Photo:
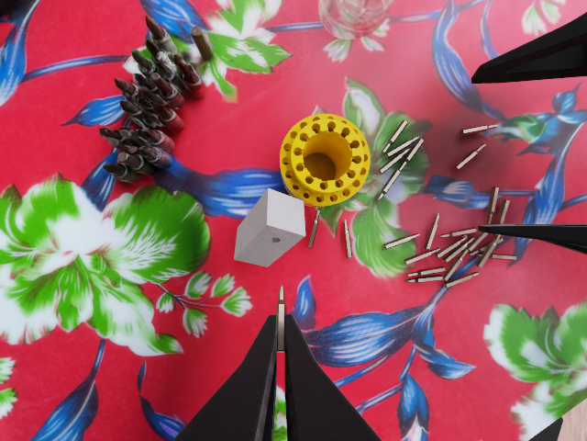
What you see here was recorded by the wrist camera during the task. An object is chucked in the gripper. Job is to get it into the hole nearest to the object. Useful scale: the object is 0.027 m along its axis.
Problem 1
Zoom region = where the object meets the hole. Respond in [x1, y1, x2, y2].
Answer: [220, 200, 390, 370]
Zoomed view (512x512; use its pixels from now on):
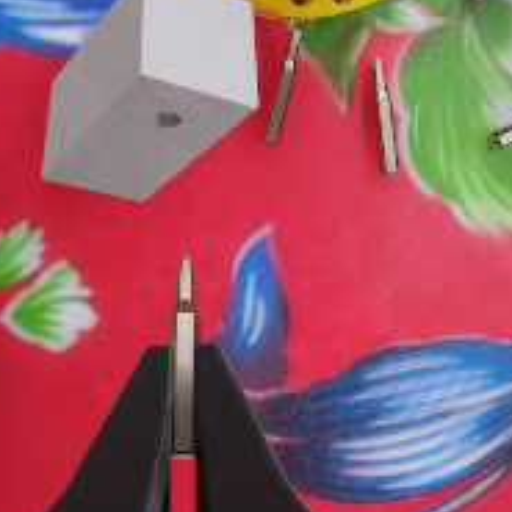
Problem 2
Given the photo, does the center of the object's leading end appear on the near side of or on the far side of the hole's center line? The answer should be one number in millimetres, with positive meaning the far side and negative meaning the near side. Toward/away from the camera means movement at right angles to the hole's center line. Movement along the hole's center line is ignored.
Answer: 0.2
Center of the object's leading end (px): (186, 255)
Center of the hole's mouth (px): (164, 120)
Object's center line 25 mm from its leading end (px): (183, 439)
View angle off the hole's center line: 60°
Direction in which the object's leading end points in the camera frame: [-0.01, -0.84, 0.55]
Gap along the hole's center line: 23.2 mm
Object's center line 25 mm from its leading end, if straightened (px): (186, 439)
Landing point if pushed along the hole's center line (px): (186, 120)
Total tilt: 1°
